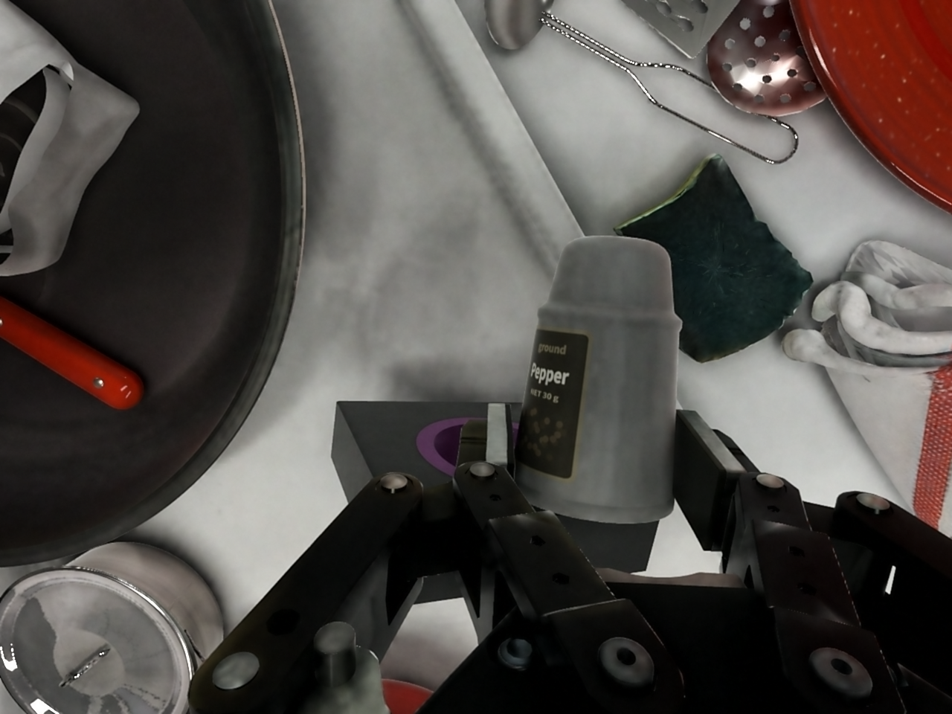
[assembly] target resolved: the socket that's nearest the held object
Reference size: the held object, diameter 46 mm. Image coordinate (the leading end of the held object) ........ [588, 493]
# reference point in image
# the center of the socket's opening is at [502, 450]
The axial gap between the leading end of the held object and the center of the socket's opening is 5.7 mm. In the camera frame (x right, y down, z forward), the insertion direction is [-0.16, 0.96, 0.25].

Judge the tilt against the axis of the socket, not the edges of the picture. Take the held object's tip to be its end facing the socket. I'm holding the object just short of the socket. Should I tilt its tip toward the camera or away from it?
Away from the camera.
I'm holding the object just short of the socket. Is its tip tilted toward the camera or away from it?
Toward the camera.
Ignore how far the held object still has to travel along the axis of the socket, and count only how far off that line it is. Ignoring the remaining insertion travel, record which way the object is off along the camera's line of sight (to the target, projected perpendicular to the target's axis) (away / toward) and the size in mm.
Toward, 29.2 mm
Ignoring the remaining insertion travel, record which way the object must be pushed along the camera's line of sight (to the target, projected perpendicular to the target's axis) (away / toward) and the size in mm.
Away, 29.2 mm
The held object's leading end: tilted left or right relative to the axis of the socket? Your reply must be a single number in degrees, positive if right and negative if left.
5
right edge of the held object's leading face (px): [672, 505]
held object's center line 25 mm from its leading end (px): [597, 406]
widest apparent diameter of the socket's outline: 139 px
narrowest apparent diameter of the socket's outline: 56 px
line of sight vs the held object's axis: 73°
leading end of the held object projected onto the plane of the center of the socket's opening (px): [584, 511]
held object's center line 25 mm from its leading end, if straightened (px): [607, 410]
